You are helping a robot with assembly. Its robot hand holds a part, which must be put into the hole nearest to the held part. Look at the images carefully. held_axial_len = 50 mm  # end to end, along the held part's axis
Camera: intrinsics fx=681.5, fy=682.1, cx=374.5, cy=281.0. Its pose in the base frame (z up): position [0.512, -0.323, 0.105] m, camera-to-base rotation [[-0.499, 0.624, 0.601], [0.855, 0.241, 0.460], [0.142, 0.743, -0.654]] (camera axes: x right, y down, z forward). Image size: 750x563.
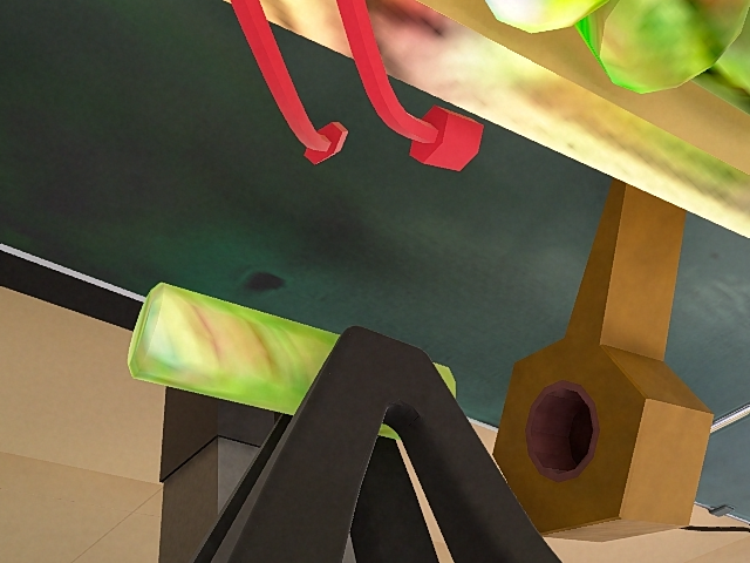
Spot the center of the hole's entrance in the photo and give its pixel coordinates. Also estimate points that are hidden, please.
[560, 430]

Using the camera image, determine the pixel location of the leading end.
[436, 405]

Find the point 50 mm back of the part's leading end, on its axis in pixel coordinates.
[140, 327]

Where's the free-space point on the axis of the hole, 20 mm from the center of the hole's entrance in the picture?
[473, 413]

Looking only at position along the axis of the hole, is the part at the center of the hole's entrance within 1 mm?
No

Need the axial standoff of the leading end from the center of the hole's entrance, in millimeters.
25.4 mm

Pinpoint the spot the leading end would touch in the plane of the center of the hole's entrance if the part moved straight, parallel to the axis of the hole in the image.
[547, 427]

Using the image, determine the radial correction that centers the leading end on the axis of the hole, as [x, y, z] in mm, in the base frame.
[-2.6, 0.0, 2.1]

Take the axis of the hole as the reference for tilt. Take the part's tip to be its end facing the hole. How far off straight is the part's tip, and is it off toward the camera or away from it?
2°, toward the camera

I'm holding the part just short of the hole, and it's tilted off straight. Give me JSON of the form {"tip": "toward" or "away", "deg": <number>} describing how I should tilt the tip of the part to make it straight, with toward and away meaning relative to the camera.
{"tip": "away", "deg": 2}

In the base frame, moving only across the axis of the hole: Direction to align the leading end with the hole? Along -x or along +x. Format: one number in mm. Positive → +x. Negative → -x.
-2.6

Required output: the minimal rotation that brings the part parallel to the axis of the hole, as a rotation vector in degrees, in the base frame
[-4, 0, 0]

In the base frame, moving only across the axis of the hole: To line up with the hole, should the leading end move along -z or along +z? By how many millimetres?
+z, 2.1 mm

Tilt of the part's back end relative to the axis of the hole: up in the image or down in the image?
Up

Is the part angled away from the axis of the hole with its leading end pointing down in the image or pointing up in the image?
Down

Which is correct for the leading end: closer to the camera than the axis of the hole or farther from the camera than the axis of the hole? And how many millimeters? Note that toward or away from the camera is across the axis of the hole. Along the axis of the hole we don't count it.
Farther, 3.3 mm

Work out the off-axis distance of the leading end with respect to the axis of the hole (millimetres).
3.3 mm
